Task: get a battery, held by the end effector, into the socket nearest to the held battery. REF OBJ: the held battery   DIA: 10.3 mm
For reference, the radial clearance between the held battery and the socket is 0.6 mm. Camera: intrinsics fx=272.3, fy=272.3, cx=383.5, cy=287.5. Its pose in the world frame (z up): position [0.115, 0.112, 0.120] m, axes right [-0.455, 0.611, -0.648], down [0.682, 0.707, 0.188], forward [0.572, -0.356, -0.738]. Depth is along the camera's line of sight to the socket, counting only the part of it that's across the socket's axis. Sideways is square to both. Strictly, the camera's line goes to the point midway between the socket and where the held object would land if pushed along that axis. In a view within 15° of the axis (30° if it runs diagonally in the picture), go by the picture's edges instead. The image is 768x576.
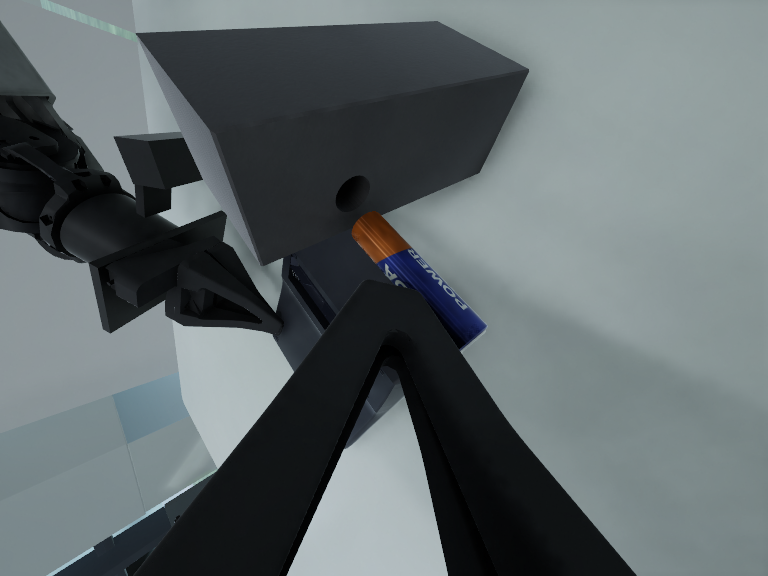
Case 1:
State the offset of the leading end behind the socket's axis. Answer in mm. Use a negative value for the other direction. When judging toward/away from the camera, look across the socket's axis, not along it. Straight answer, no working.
6

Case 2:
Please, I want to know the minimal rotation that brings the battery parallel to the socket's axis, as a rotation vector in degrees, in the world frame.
[0, 0, 1]

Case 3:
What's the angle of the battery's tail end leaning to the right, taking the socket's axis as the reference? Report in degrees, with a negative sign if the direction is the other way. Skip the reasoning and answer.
-1

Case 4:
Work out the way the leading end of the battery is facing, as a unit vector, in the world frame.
[-0.01, -1.00, 0.00]

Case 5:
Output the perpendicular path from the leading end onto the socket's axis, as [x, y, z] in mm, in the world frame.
[-5.8, 0.0, 3.2]

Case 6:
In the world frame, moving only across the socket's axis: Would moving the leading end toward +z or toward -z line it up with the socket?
+z
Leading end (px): x=363, y=222
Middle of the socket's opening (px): x=353, y=194
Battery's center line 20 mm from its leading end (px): x=407, y=270
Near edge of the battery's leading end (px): x=356, y=215
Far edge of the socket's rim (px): x=361, y=204
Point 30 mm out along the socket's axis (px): x=425, y=268
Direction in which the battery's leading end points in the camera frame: [-0.61, -0.71, 0.35]
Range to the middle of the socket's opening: 8.0 cm
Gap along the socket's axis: 5 mm
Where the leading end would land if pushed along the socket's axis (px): x=353, y=212
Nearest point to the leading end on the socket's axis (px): x=364, y=205
